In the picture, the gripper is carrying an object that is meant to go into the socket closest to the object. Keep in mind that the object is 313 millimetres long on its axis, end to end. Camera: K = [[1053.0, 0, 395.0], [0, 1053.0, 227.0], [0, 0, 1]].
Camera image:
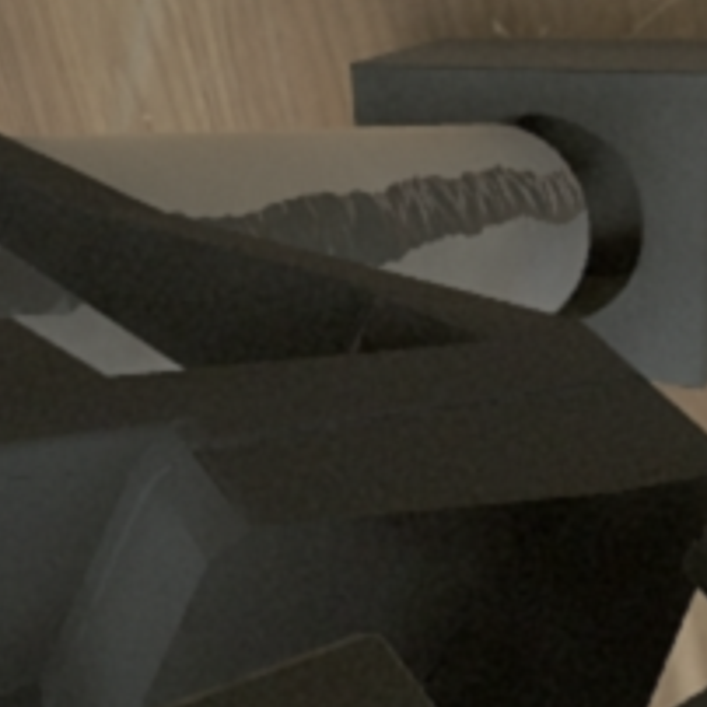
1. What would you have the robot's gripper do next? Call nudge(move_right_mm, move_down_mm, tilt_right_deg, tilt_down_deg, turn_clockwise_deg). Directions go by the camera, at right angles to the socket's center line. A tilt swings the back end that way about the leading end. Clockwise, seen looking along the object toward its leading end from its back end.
nudge(8.0, -1.9, 4, 10, 0)
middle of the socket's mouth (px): (535,221)
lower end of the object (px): (492,229)
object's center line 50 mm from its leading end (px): (359,255)
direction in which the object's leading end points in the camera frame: [0.55, -0.09, 0.83]
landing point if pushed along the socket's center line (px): (501,223)
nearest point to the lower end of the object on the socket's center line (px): (527,227)
